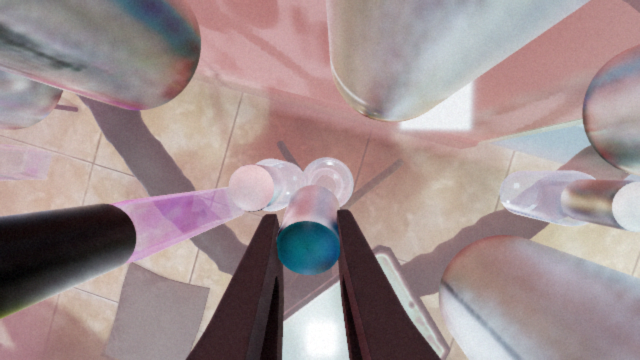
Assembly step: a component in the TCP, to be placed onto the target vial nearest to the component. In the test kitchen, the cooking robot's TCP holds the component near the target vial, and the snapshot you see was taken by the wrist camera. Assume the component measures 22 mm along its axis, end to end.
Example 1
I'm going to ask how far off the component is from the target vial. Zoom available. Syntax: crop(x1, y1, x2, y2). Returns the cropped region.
crop(250, 150, 380, 280)
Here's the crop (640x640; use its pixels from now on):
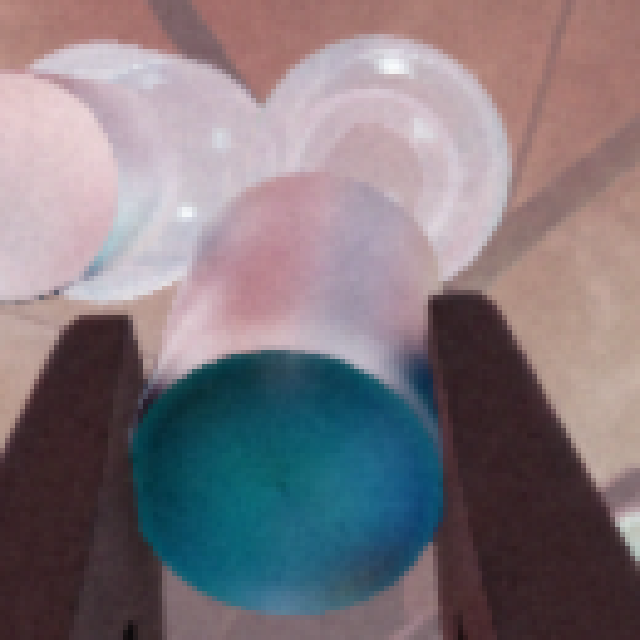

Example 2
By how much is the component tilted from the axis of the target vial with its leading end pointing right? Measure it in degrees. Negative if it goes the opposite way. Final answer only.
0

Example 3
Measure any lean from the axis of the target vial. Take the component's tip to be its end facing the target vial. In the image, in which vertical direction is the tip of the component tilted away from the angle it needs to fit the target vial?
Up

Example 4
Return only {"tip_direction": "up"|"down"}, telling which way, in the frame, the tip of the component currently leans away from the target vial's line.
{"tip_direction": "up"}

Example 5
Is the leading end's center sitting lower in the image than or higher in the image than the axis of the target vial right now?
Lower

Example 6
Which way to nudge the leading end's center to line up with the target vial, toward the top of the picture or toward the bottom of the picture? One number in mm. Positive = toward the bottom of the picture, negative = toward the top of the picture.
-6.4
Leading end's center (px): x=314, y=290
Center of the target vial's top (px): x=368, y=178
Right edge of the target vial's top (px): x=450, y=178
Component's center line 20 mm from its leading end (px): x=286, y=468
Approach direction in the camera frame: [0.06, -0.03, 1.00]
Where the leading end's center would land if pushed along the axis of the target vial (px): x=332, y=261
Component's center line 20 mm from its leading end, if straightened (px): x=281, y=341
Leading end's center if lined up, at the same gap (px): x=356, y=192
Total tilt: 20°
